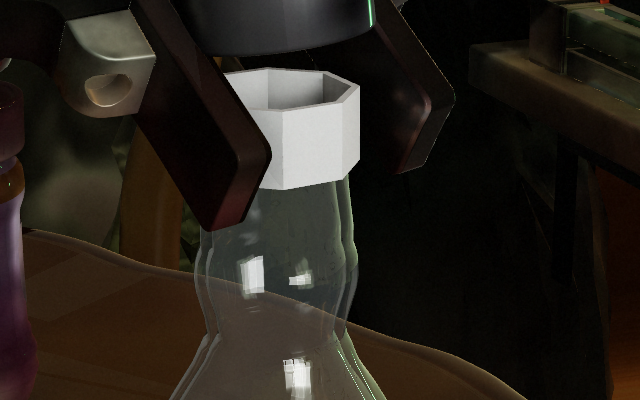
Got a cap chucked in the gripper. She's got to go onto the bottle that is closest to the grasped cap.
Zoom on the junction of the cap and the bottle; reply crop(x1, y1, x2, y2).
crop(130, 0, 500, 370)
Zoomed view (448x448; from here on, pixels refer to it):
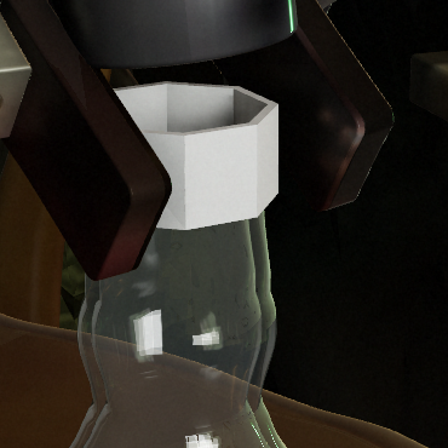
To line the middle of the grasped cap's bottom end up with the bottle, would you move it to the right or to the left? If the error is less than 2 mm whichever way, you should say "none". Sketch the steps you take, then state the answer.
Leading end at x=178, y=44, bottle at x=174, y=107
Gap along the axis ≈ 9.4 mm
Pushed straight on, it lands at x=179, y=107
Its miss has a component of 4.7 px to the right
Scale that way ≈ 6.87 px/mm
Offset = 4.7 / 6.87 = 0.7 mm
Answer: none
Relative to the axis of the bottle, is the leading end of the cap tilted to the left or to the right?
right
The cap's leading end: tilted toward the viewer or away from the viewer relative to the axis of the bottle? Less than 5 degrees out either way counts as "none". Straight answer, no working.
none
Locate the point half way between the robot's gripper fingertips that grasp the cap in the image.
x=247, y=199
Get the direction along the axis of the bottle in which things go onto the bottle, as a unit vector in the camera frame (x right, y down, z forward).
[0.00, 0.95, 0.32]
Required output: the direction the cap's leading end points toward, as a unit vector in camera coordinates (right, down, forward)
[0.12, 0.96, 0.26]
